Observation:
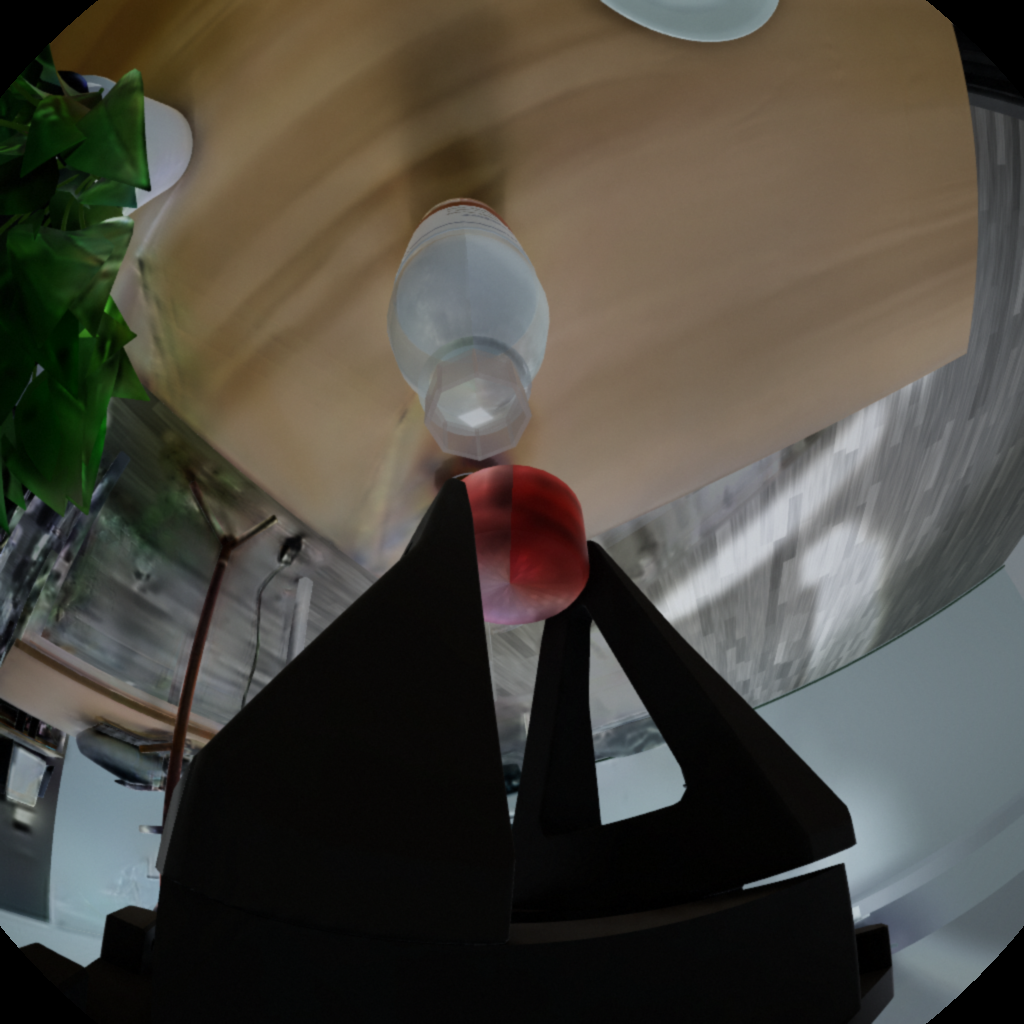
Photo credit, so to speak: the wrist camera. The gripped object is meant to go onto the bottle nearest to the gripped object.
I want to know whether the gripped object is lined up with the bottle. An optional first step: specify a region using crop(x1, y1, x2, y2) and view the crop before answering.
crop(360, 310, 680, 630)
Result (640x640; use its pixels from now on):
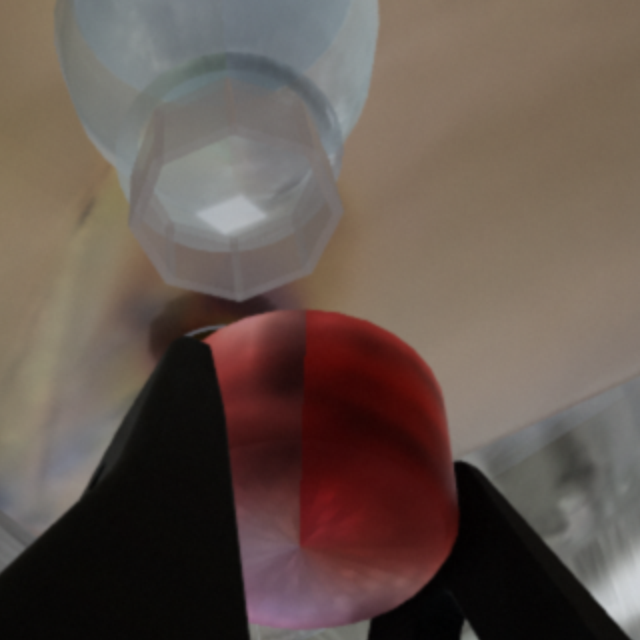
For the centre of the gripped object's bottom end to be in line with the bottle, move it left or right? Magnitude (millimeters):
4.5 mm left
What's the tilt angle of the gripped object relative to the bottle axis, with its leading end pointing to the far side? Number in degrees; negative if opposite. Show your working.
If it were straight, the gripped object would be seen about 48° from end-on
It's seen about 44° from end-on
Its back end leans 48 - 44 = 4° to the near side, so its leading end points to the far side
=> +4
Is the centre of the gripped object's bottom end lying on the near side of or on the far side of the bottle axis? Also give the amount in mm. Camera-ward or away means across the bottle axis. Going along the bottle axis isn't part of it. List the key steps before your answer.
Leading end at [304, 427], bottle at [235, 218]
Gap along the axis ≈ 27.1 mm
Pushed straight on, it lands at [279, 277]
Its miss has a component of 64.6 px to the far side
Scale that way ≈ 6.17 px/mm
Offset = 64.6 / 6.17 = 10.5 mm
=> 10.5 mm to the far side
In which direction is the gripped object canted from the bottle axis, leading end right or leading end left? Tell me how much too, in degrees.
8° right
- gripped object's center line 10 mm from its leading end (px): [302, 493]
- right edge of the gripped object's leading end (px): [449, 419]
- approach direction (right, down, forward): [-0.12, -0.72, 0.68]
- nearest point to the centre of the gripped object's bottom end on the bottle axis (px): [252, 366]
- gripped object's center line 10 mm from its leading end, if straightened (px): [315, 497]
